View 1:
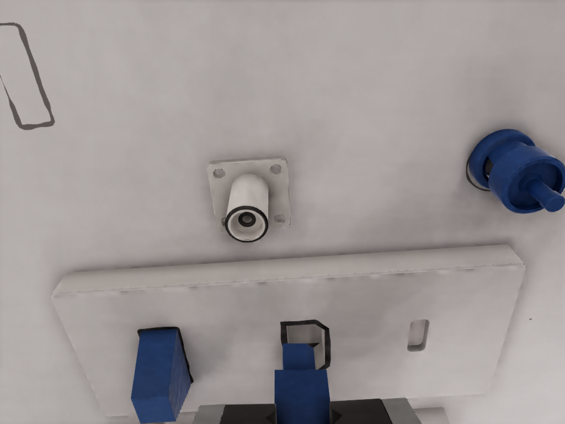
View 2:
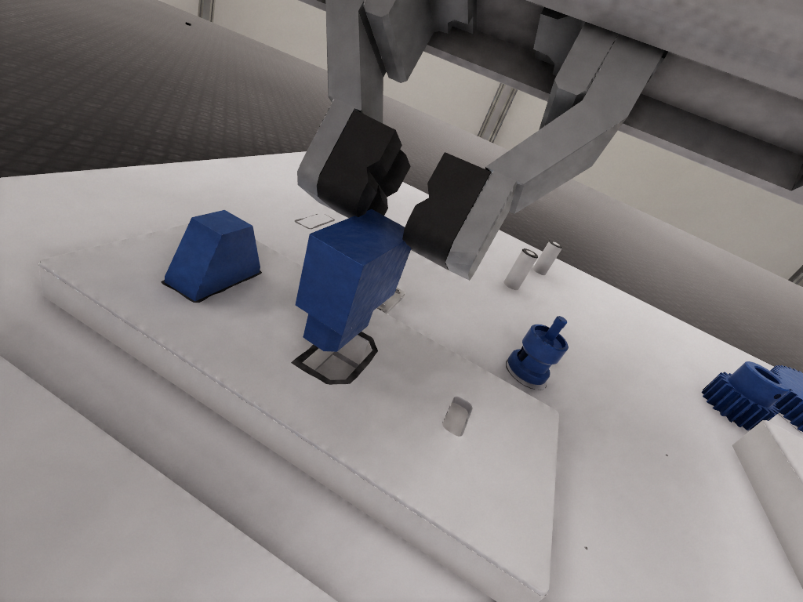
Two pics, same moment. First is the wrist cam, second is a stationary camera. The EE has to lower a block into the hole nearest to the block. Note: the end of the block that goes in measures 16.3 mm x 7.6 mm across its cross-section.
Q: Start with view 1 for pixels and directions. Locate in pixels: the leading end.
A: [297, 363]

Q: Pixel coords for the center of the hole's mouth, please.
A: [306, 349]

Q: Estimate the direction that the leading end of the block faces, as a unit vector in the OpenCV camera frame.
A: [-0.01, -0.57, 0.82]

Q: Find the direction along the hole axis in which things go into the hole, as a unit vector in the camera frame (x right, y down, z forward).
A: [-0.02, -0.51, 0.86]

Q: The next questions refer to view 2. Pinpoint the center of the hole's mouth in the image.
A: [342, 352]

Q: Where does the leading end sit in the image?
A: [339, 329]

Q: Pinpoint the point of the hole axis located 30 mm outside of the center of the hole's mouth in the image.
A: [385, 237]

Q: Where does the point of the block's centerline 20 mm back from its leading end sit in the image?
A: [361, 254]

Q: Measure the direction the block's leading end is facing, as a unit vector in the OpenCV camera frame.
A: [-0.30, 0.77, 0.56]

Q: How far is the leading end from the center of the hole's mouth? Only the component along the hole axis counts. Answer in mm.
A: 5 mm

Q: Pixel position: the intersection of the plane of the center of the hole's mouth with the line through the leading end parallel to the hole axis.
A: [334, 345]

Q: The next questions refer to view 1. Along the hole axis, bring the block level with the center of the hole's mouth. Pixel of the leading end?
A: [296, 348]

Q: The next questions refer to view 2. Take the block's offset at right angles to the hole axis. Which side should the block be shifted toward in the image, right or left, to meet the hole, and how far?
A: Right, 2 mm

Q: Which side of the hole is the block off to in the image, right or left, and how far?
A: Left, 2 mm

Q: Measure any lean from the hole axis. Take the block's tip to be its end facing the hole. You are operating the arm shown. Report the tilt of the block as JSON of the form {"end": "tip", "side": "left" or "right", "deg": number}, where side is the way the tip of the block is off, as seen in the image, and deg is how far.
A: {"end": "tip", "side": "right", "deg": 2}

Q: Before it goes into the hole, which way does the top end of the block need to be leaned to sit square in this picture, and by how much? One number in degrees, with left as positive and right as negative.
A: -2°

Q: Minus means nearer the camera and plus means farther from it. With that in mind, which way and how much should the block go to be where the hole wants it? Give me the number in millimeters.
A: -1 mm

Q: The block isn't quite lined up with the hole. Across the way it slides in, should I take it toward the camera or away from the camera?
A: toward

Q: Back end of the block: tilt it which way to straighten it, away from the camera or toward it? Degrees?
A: Away from the camera, 4°

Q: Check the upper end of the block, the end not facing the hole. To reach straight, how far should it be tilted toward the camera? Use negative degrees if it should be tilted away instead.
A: -4°
